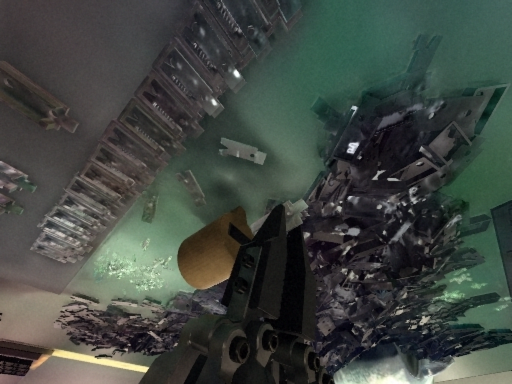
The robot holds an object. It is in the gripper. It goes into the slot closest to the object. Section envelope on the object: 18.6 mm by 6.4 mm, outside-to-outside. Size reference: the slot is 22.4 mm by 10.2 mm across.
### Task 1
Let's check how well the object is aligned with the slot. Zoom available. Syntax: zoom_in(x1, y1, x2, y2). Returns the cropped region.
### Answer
zoom_in(210, 190, 330, 310)
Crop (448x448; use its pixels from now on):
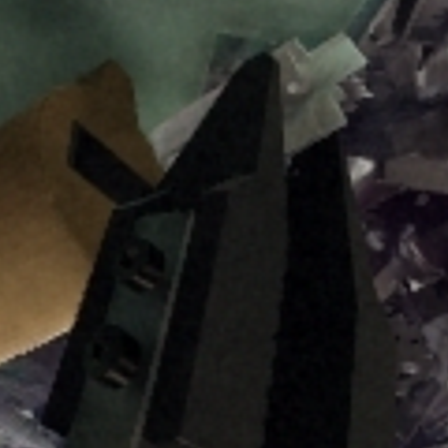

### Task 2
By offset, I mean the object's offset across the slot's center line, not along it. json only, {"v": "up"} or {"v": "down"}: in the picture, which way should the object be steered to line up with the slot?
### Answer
{"v": "up"}

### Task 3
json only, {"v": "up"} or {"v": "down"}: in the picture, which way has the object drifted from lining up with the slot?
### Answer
{"v": "down"}

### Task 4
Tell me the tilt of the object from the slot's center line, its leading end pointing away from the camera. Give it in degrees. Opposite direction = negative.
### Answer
-3

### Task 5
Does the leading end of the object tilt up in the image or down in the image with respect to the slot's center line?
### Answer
Down

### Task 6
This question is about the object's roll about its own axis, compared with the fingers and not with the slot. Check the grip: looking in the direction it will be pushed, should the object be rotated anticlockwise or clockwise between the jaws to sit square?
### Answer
It should be rotated clockwise between the jaws.

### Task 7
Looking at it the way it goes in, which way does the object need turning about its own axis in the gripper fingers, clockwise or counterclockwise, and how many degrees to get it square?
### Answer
10° clockwise
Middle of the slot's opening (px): [115, 178]
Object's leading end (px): [182, 167]
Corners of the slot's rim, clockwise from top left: [79, 126], [152, 188], [151, 230], [73, 166]
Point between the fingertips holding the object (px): [290, 86]
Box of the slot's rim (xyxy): [73, 126, 152, 230]
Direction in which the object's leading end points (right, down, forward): [-0.79, 0.56, 0.27]
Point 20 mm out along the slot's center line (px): [200, 131]
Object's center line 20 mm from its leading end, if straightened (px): [274, 117]
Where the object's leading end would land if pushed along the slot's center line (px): [124, 199]
